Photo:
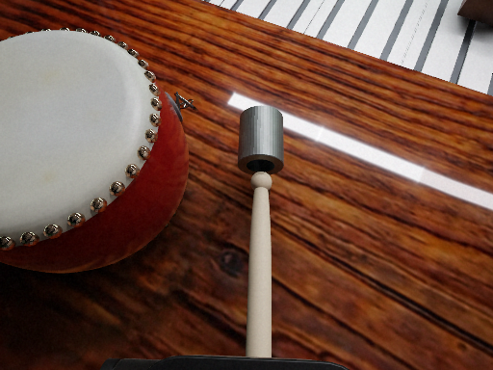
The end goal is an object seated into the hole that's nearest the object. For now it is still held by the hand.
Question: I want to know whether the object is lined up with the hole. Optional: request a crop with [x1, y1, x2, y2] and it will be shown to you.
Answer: [200, 130, 330, 260]
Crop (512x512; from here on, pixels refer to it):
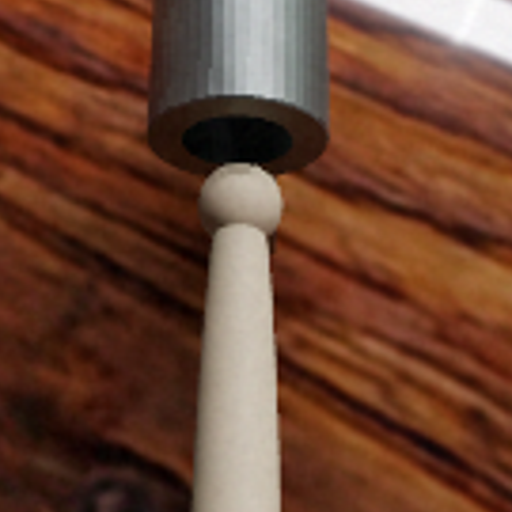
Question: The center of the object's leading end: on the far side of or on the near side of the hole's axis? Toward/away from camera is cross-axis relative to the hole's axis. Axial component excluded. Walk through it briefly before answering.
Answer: Leading end at [240, 168], hole at [237, 141]
Gap along the axis ≈ 4.7 mm
Pushed straight in, it lands at [241, 147]
Its miss has a component of 5.7 px to the far side
Scale that way ≈ 2.29 px/mm
Offset = 5.7 / 2.29 = 2.5 mm
So: far side
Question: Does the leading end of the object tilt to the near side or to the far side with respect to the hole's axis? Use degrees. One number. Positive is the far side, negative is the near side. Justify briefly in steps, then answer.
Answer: If it were straight, the object would be seen about 65° from end-on
It's seen about 60° from end-on
Its tail end leans 65 - 60 = 5° to the near side, so its leading end points to the far side
So: +5
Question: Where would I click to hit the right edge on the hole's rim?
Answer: [293, 142]
